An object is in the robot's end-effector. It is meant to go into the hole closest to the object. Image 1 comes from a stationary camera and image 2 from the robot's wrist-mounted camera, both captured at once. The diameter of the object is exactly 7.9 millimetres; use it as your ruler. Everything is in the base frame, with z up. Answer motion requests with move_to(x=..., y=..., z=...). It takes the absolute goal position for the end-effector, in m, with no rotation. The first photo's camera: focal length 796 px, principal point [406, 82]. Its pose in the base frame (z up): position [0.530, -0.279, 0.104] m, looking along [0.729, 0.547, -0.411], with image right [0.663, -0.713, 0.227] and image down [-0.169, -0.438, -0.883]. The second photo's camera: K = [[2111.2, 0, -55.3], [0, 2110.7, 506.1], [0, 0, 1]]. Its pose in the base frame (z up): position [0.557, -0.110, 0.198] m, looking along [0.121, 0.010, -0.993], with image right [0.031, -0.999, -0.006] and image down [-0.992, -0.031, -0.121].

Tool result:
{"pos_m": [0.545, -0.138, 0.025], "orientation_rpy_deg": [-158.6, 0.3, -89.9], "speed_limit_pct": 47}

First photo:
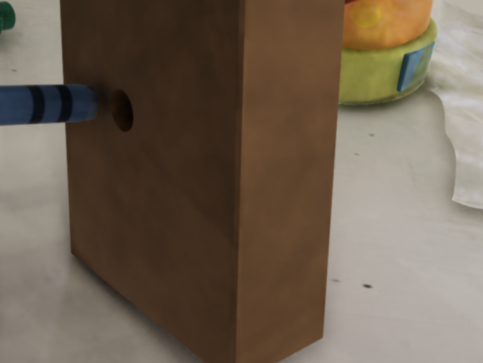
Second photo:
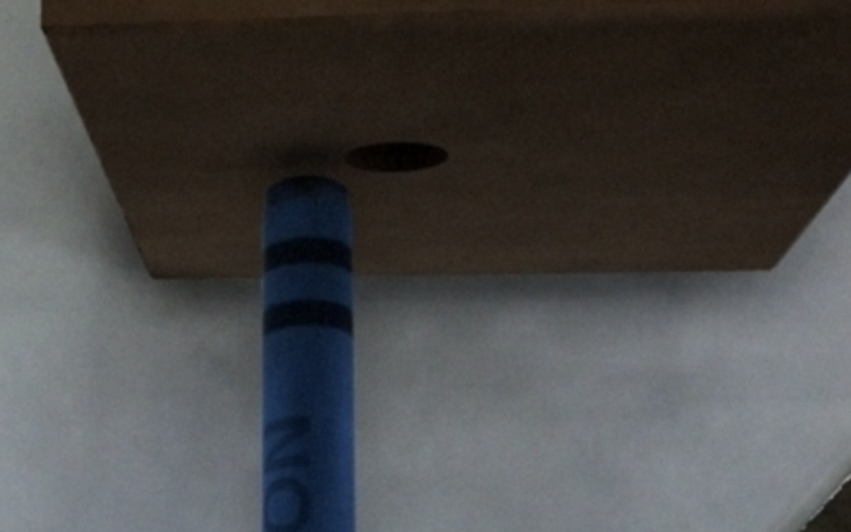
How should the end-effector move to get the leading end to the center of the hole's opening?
move_to(x=0.548, y=-0.146, z=0.026)
